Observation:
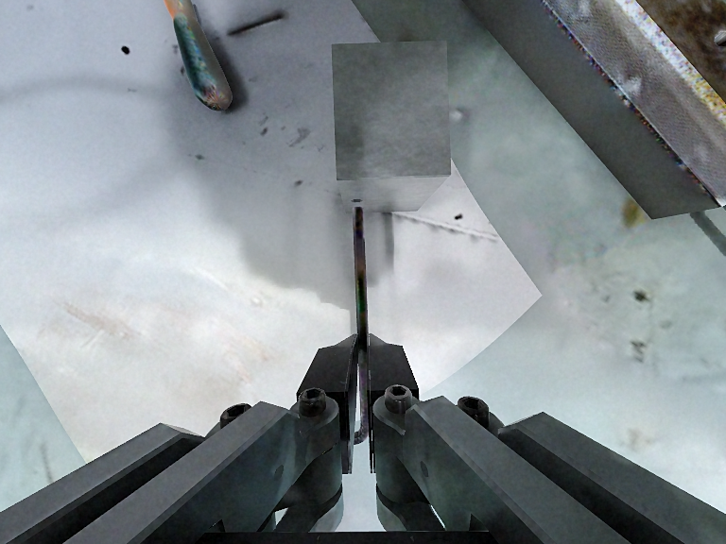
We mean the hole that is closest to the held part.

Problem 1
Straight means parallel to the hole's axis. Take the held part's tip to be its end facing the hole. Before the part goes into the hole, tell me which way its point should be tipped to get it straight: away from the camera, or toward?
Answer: Toward
